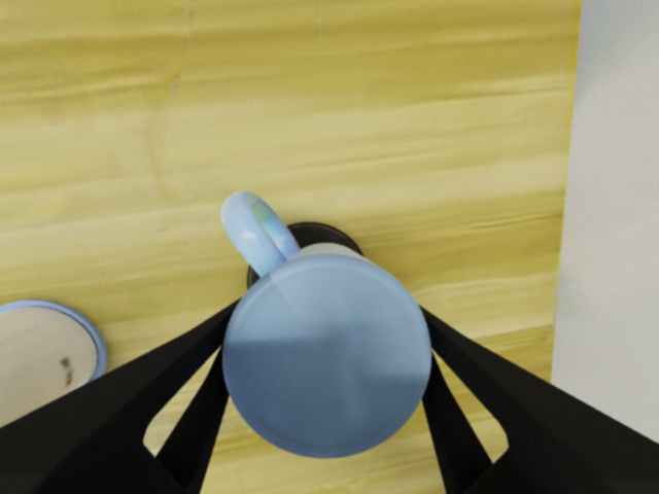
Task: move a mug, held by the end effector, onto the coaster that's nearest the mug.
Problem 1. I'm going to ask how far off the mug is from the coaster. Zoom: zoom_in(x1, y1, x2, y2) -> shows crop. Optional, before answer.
zoom_in(150, 150, 490, 490)
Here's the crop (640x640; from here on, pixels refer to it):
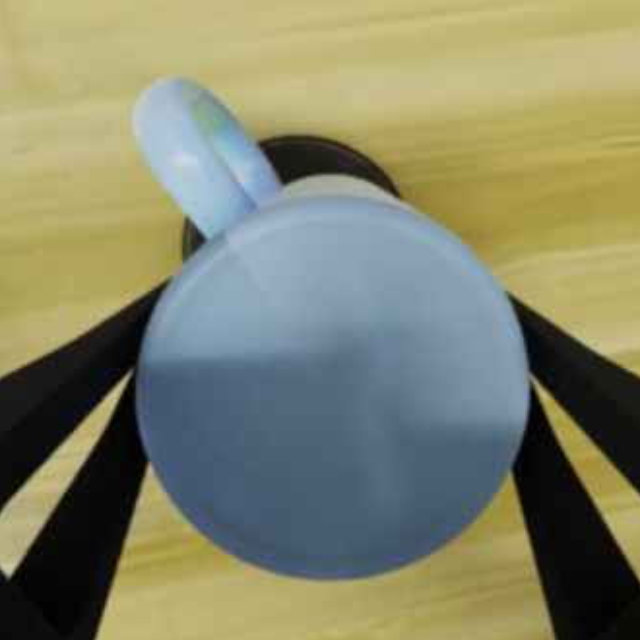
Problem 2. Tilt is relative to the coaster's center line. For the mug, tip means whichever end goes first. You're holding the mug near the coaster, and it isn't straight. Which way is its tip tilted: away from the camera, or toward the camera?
away
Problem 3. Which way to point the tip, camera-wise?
Toward the camera.
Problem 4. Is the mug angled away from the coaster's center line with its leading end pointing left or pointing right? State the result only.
right
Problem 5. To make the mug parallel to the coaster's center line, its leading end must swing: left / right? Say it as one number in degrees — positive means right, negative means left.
-3
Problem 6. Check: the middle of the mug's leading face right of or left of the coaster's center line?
right
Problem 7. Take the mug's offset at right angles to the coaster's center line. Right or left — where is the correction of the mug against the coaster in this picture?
Left
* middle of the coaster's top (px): (299, 250)
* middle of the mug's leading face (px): (330, 270)
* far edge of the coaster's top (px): (311, 354)
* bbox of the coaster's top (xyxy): [180, 135, 412, 355]
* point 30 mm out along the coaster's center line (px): (300, 276)
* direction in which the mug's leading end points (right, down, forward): [-0.03, -0.06, 1.00]
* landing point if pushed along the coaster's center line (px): (326, 249)
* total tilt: 8°
